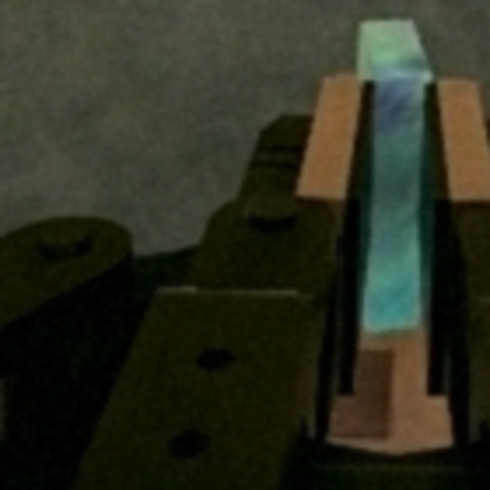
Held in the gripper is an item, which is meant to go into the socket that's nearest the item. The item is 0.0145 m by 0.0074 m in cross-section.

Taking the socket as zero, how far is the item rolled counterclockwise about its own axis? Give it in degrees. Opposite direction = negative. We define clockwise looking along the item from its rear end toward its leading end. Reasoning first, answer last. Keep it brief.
Across its leading end, its midline runs from (358,297) to (408,291)
Matched to the socket, that would run from (358,294) to (409,295)
So it's rolled about 10° counterclockwise
Answer: +10
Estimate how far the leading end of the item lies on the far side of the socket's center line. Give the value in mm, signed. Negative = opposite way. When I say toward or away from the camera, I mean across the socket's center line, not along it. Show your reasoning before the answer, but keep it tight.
Leading end at (383,294), socket at (363,391)
Gap along the axis ≈ 14.1 mm
Pushed straight in, it lands at (378,366)
Its miss has a component of 26.1 px away from the camera
Scale that way ≈ 5.34 px/mm
Offset = 26.1 / 5.34 = 4.9 mm
Answer: +4.9
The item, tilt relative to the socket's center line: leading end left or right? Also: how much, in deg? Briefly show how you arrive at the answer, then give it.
Leading end at (383,294)
30 mm back along its center line: (391,122)
If it were straight, that would be at (396,124)
The difference has a component of 5.3 px left
At about 7.34 px/mm, that's 5.3 / 7.34 = 0.7 mm
Its rear end leans asin(0.7 / 30) = 1° that way, so its leading end points right
Answer: Right, 1°
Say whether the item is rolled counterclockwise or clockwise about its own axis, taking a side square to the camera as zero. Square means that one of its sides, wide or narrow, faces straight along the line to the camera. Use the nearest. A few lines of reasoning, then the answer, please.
Across its leading end, its midline runs from (358,297) to (408,291)
Square to the camera, that would run from (358,293) to (409,295)
So it's rolled about 12° counterclockwise
Answer: Counterclockwise
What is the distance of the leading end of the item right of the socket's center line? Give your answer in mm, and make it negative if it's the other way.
+1.9
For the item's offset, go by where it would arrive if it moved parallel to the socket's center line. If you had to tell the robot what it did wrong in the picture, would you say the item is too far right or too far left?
I'd say it's too far right.
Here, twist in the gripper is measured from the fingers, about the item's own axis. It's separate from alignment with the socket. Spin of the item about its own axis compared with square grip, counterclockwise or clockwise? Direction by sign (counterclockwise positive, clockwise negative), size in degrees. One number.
+11
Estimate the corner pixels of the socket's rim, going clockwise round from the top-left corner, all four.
(334,348), (394,350), (394,439), (329,437)
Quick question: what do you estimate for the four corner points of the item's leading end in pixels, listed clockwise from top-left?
(351,263), (399,257), (418,328), (366,334)
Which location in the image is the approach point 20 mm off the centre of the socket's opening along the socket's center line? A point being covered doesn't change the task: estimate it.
(370,286)
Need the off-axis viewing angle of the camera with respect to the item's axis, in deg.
47°
